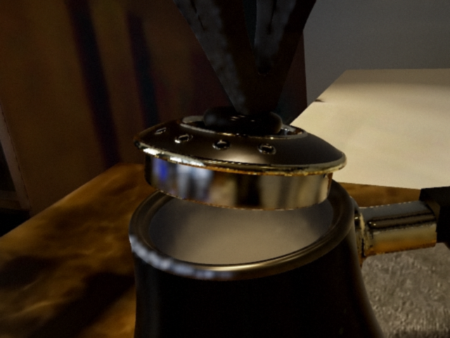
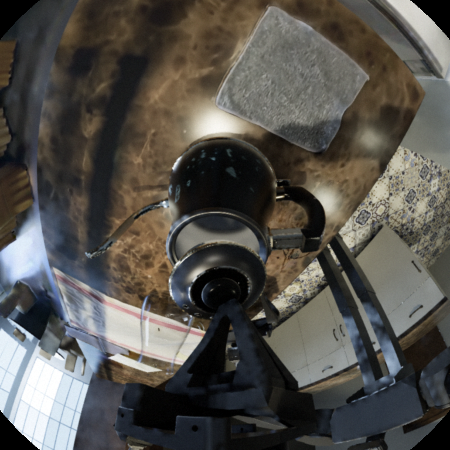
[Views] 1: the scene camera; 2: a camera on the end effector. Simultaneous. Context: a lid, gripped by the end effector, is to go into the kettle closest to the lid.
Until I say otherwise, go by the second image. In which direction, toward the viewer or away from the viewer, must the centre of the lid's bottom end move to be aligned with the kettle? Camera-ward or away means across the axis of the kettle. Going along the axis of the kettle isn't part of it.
toward

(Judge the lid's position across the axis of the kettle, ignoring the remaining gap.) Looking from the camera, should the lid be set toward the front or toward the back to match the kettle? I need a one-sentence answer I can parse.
It should be set toward the front.

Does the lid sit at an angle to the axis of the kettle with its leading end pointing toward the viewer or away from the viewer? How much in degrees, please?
away, 11.6°

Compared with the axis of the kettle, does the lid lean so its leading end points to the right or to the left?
left

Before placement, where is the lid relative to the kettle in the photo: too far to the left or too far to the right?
It's too far to the right.

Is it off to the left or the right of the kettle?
right

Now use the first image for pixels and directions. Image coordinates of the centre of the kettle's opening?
[238, 205]

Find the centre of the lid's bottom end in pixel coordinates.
[236, 182]

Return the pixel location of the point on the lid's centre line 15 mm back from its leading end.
[240, 144]

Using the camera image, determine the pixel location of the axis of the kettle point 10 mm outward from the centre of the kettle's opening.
[236, 183]

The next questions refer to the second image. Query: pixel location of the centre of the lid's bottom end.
[216, 275]

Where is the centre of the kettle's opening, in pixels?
[216, 256]

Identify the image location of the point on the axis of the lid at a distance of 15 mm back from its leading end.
[219, 287]

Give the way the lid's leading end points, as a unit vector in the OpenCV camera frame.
[-0.18, -0.38, 0.91]

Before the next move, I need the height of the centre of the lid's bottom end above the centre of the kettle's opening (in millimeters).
14 mm

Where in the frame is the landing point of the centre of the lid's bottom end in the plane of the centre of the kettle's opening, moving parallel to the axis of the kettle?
[217, 264]

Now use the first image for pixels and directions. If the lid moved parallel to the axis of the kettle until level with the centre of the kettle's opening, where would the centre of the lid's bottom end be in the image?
[240, 215]
